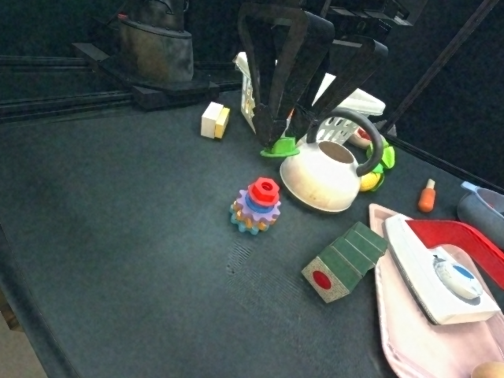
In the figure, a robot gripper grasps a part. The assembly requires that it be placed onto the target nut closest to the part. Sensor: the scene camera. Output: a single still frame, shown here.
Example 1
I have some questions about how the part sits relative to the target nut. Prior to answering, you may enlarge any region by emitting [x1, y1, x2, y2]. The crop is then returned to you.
[220, 100, 330, 210]
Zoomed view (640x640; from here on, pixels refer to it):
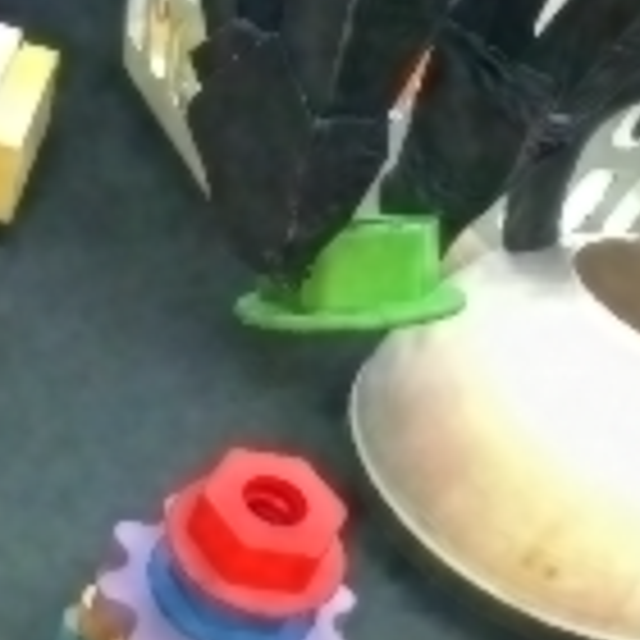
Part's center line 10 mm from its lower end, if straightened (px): (373, 255)
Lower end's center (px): (348, 312)
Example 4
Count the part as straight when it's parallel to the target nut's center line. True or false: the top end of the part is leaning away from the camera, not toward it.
True
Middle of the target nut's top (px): (276, 498)
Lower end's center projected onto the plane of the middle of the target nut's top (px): (270, 491)
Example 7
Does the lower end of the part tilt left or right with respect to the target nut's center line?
Right
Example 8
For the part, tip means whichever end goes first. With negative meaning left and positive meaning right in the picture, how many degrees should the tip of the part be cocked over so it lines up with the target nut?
-24.0°
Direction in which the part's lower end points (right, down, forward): [0.06, 0.94, 0.35]
